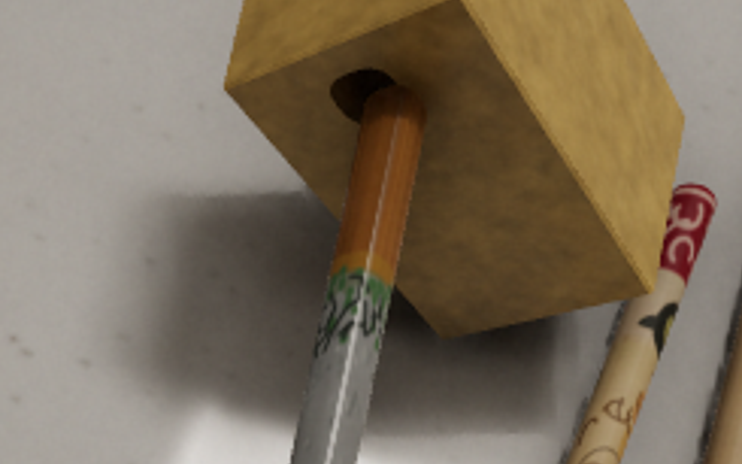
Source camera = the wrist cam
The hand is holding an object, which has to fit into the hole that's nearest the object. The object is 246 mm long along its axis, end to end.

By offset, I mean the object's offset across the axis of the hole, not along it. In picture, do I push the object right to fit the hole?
No
